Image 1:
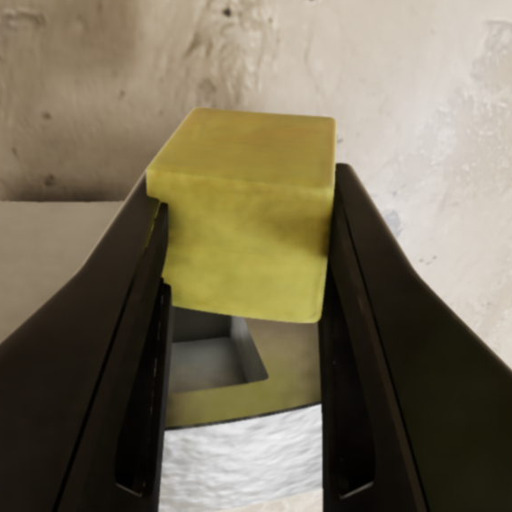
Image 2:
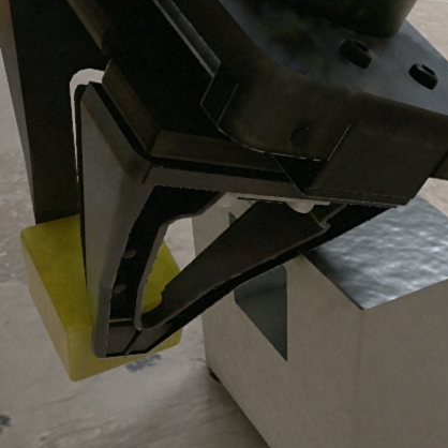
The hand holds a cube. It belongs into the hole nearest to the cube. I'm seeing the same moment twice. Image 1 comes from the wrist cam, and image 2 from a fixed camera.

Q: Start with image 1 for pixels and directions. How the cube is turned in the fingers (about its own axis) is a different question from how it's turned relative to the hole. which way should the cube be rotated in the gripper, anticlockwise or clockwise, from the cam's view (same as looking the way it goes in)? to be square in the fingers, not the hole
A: anticlockwise
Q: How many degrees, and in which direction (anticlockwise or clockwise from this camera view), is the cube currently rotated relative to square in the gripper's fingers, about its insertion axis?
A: 10°, clockwise
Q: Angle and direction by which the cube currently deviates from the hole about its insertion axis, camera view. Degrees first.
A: 25° clockwise
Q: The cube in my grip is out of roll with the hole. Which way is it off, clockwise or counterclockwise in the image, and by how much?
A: Clockwise, by 25°.
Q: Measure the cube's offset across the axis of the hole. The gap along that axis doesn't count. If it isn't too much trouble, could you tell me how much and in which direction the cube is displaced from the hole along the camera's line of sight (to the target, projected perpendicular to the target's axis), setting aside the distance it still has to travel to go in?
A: 1 mm away from the camera
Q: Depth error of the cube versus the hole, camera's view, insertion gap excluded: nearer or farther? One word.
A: farther
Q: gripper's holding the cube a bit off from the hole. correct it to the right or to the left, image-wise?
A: to the left
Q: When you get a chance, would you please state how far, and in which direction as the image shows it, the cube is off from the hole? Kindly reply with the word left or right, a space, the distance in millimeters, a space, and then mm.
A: right 15 mm
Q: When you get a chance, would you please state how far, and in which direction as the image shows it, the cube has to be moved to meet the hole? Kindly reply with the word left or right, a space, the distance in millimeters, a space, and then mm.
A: left 15 mm
